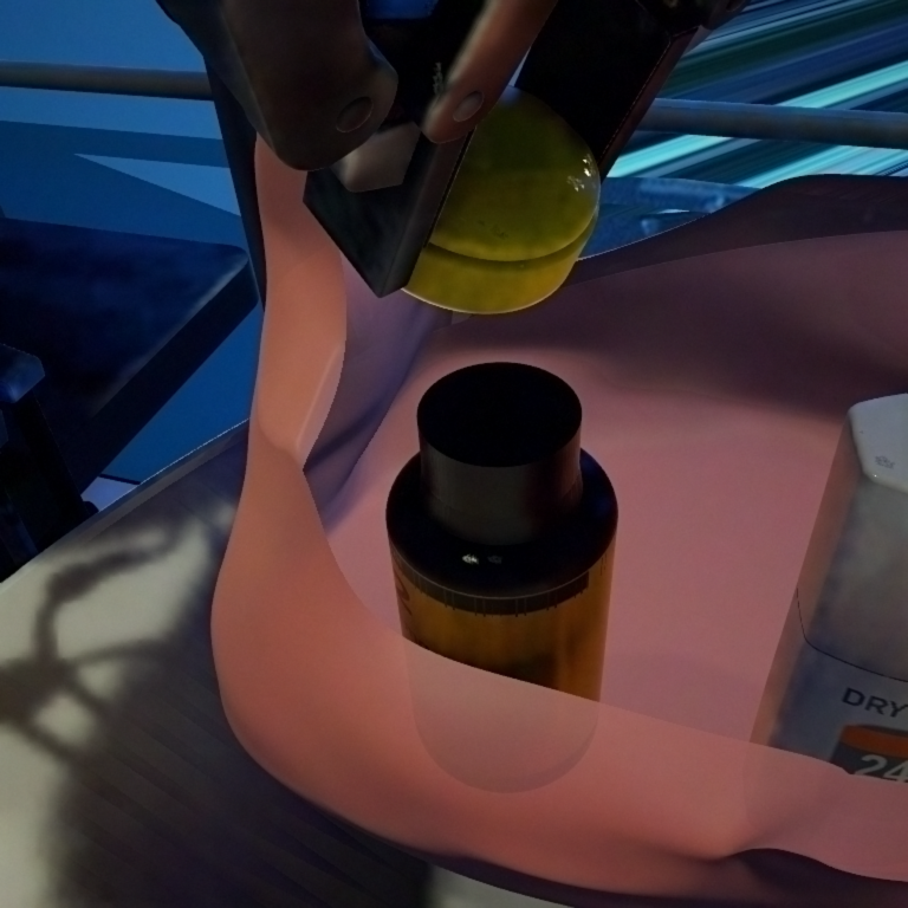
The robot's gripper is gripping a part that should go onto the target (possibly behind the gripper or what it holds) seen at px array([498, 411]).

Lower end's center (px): (464, 220)
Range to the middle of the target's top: 17.8 cm
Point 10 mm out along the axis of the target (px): (498, 369)
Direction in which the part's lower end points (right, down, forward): [-0.21, 0.50, 0.84]
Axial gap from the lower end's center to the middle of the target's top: 37.0 mm
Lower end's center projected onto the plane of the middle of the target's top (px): (471, 391)
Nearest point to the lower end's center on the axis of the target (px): (495, 238)
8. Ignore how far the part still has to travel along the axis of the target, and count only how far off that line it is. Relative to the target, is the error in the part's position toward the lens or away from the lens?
Away from the lens
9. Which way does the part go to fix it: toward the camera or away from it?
Toward the camera, 6.5 mm.
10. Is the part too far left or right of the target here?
left
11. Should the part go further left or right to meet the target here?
right
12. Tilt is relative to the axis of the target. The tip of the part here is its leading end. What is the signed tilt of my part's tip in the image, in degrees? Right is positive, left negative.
-15°
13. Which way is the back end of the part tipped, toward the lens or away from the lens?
Toward the lens
